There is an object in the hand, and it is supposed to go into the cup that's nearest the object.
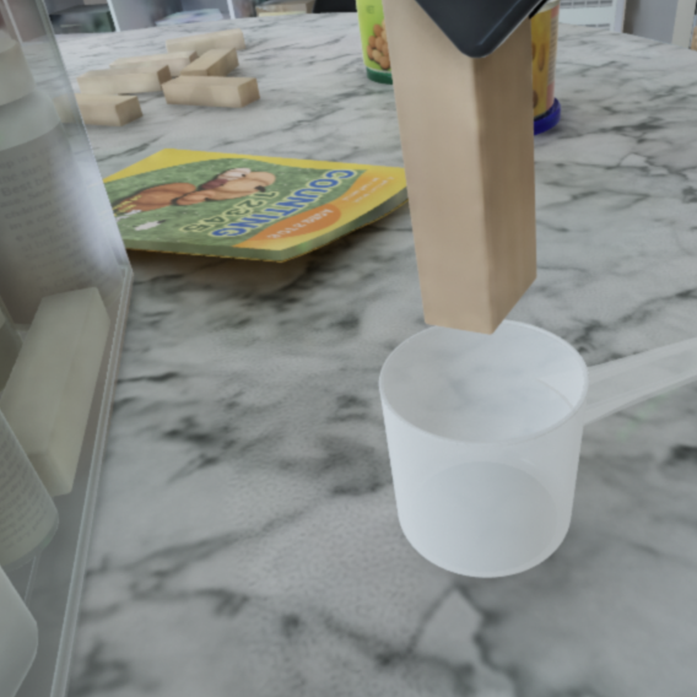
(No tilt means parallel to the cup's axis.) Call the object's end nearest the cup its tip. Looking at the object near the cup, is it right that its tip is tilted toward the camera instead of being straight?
Yes
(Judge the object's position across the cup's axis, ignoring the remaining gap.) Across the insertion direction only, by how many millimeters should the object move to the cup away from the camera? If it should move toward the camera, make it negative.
-2 mm
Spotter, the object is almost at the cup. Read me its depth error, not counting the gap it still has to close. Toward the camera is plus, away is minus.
-2 mm
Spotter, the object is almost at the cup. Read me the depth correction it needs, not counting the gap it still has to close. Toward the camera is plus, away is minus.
+2 mm
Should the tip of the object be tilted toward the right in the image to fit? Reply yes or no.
no
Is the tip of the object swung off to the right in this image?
Yes.
